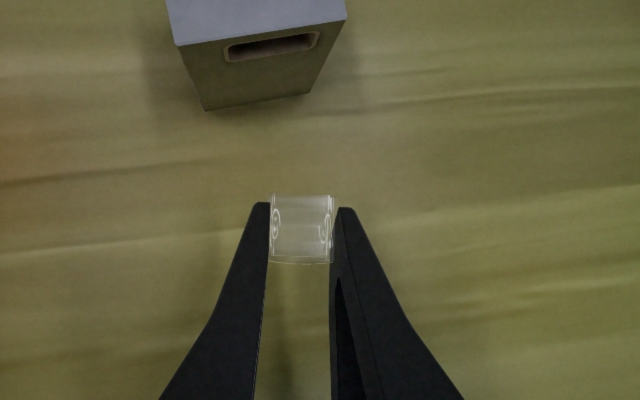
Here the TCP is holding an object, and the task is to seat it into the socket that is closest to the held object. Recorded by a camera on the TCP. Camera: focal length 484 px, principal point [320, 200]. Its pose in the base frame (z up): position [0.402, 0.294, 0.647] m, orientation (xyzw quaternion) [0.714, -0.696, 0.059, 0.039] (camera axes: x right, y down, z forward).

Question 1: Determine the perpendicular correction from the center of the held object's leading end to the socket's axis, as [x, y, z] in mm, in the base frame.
[0.1, -0.3, 0.9]

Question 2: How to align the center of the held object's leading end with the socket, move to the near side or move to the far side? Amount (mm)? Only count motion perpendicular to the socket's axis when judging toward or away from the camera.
near side, 0.8 mm

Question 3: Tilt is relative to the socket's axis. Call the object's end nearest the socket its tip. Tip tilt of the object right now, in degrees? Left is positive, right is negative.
-13.6°

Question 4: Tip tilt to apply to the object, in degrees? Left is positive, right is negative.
+13.6°

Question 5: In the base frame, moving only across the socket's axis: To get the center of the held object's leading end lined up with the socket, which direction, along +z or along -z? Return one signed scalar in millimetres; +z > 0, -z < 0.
0.9

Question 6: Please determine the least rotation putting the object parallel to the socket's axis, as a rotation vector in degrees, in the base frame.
[2, -8, 15]

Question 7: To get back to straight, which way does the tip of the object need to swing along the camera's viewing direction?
Toward the camera

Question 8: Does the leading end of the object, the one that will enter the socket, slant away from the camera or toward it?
away

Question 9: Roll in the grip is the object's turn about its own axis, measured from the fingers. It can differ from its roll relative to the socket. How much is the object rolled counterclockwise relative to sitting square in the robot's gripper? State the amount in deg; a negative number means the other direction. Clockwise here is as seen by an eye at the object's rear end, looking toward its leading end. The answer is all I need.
0.2

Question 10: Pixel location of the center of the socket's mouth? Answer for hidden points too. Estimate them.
[271, 47]

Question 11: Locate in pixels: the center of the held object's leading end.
[301, 196]

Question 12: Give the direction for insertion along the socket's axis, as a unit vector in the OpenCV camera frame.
[-0.21, -0.98, 0.00]

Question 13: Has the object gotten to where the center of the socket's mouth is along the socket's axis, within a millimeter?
no

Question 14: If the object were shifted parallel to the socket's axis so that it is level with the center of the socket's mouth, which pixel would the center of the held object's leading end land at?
[270, 48]

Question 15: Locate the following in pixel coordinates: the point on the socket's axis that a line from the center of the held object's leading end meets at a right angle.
[303, 195]

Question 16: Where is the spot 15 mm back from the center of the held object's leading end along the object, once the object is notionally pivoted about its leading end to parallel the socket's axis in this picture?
[314, 257]
